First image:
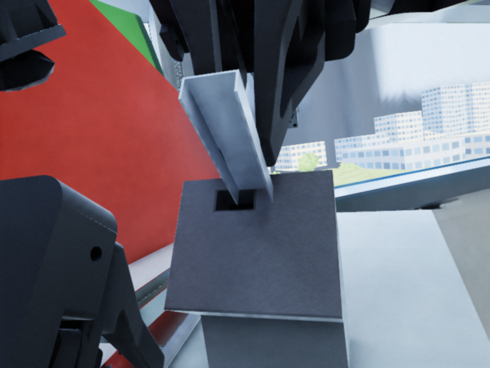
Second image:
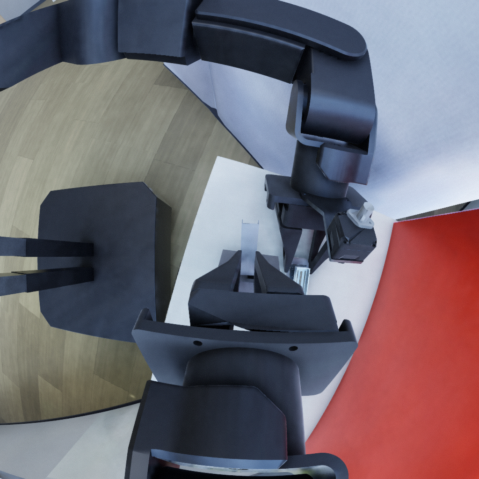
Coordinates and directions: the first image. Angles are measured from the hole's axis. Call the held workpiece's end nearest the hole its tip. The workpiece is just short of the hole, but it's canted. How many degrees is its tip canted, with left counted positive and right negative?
+3.7°

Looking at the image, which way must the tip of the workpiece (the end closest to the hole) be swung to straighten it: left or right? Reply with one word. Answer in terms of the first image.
right

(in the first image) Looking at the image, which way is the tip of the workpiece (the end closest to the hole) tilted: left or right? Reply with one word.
left

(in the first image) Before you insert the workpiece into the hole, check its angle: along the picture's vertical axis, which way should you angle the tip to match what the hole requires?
Up

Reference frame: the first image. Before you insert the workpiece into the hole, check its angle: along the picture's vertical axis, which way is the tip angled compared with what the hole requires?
Down

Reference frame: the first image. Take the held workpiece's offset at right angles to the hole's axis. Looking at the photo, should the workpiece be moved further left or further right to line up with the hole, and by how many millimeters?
Further left, 8 mm

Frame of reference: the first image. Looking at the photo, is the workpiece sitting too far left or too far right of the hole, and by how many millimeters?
Too far right, 8 mm
